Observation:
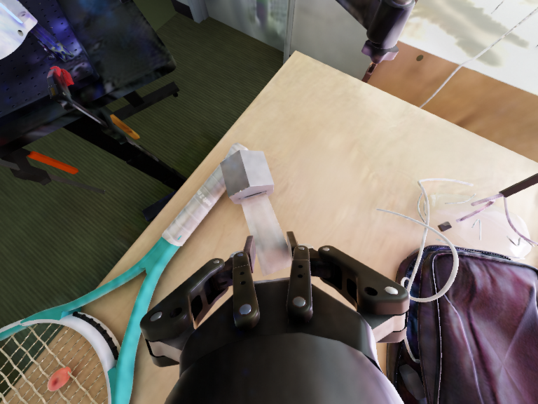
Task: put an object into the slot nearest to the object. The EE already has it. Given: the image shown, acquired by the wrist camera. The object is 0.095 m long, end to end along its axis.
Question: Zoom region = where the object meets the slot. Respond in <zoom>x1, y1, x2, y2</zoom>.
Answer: <zoom>210, 180, 330, 300</zoom>
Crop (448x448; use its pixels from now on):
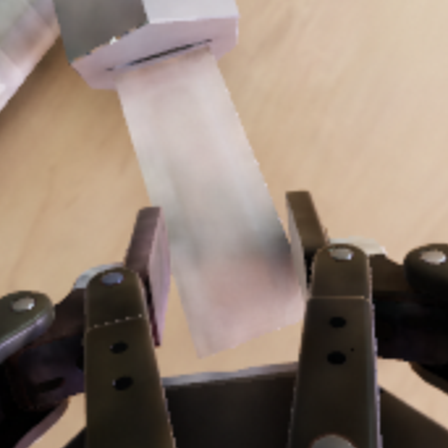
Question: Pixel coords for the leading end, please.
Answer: [161, 61]
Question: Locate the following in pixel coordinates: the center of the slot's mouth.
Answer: [159, 54]
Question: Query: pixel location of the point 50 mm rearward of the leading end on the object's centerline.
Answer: [206, 189]
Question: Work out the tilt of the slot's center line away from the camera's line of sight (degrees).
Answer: 72°
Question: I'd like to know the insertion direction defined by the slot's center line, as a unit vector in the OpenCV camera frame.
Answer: [-0.29, -0.93, 0.24]
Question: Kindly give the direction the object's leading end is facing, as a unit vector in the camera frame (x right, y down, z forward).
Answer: [-0.33, -0.82, 0.47]
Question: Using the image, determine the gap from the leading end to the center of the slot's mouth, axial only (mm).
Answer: 2.5 mm
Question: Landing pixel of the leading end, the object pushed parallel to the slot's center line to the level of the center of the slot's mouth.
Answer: [159, 54]
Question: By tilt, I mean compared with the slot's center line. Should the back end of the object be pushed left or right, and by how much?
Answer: Left, 3°
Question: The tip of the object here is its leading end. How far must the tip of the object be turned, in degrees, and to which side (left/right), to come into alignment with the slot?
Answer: 3 degrees, right
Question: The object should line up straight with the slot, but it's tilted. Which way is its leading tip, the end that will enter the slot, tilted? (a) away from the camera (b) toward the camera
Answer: a
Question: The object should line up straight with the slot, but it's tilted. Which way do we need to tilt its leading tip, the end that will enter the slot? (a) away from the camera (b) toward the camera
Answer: b
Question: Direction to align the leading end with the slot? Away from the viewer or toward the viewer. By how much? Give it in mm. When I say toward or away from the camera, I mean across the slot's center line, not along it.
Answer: Can't tell exactly from this view: somewhere between 5.0 mm toward and 8.0 mm away. I'd look again from closer, or from another side.
